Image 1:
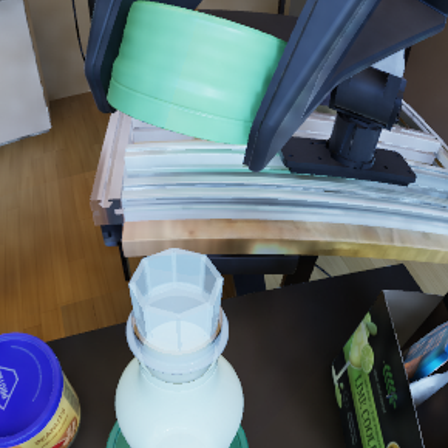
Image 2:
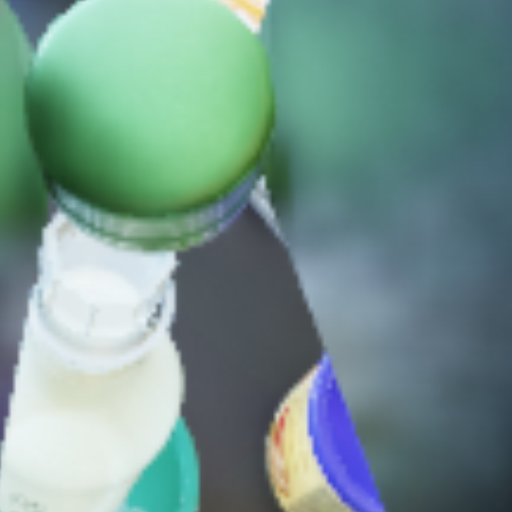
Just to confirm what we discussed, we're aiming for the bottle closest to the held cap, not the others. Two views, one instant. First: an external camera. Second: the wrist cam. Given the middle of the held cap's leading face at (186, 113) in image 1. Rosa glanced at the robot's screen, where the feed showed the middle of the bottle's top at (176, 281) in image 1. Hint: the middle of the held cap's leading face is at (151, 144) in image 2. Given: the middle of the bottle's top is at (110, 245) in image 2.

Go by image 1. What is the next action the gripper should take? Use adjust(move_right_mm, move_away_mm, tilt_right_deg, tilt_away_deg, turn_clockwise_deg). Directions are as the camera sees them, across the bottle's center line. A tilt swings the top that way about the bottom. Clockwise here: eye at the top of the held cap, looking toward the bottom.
adjust(-2.3, -5.2, -16, -10, 0)
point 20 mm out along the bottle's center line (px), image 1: (174, 209)
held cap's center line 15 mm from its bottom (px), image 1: (213, 28)
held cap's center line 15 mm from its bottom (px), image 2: (150, 97)
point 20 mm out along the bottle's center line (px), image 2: (127, 177)
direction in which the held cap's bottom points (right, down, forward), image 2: [0.02, 0.36, 0.93]
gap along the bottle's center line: 0.037 m
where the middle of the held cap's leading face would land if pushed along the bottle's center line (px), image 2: (113, 279)
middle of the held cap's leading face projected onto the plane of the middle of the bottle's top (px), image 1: (186, 263)

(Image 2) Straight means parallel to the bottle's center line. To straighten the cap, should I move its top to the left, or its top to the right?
Top to the right

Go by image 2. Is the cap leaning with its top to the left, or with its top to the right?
Top to the left
